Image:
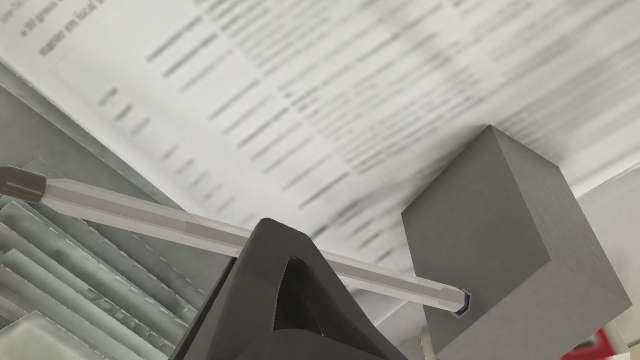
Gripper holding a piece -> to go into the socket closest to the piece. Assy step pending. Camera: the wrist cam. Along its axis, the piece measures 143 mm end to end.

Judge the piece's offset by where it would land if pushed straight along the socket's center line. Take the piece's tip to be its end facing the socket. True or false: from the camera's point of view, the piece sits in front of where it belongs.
True

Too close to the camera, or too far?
Too close.

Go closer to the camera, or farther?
Farther.

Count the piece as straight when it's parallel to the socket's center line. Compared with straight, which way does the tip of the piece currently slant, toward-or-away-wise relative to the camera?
Away from the camera

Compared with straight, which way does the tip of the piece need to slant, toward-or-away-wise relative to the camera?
Toward the camera

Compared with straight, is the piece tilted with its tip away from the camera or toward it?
It's tilted with its tip away from the camera.

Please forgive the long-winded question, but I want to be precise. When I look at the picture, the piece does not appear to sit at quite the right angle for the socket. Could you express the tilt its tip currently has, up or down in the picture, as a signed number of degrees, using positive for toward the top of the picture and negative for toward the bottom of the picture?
+7°
